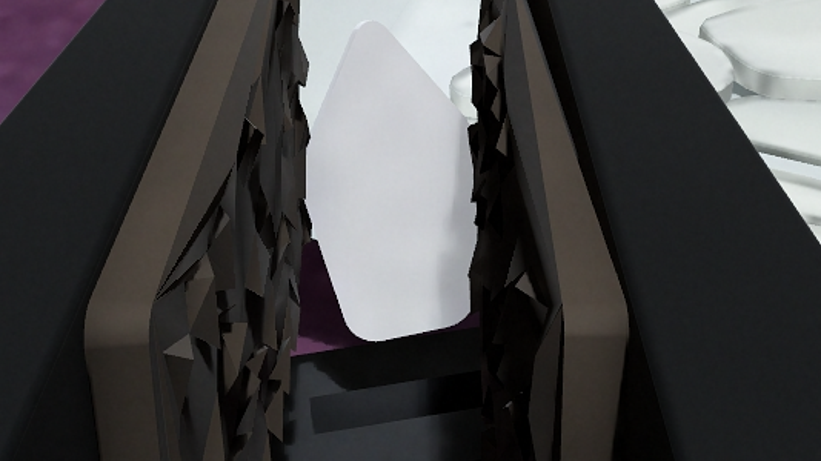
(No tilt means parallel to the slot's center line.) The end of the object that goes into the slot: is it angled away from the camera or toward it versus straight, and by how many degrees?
Toward the camera, 6°
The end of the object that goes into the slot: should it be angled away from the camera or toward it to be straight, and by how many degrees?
Away from the camera, 6°
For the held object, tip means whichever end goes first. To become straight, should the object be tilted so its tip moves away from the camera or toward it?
It should be tilted so its tip moves away from the camera.
